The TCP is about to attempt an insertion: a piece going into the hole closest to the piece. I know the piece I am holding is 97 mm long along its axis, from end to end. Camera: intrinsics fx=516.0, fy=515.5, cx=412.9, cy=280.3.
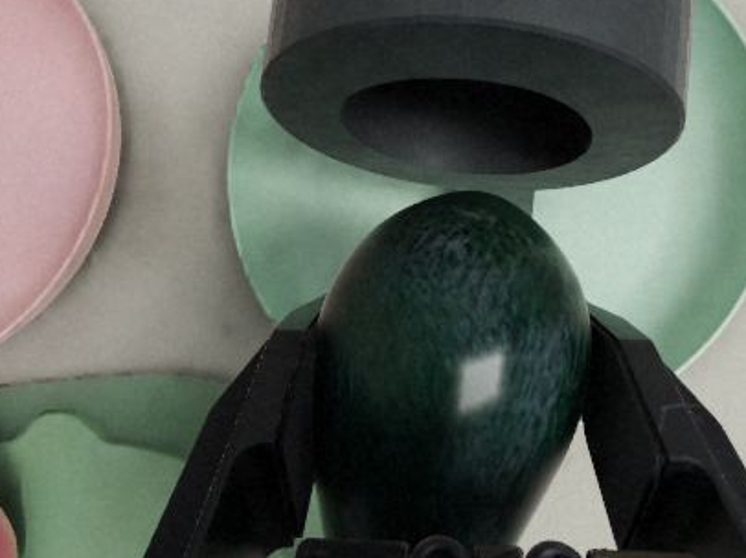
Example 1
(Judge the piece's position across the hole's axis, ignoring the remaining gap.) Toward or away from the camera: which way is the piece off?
Toward the camera
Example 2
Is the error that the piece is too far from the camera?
No
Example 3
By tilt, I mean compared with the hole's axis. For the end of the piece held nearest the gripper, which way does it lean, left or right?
left
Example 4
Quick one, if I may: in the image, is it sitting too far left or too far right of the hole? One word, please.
right
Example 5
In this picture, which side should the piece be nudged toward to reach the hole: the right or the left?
It should be nudged toward the left.
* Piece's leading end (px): [484, 194]
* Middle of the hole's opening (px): [463, 137]
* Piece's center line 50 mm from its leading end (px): [435, 419]
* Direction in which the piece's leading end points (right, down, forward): [0.22, -0.97, 0.08]
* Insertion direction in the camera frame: [0.12, -0.99, 0.08]
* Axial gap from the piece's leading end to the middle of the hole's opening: 15 mm
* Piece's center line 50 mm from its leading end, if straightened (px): [459, 423]
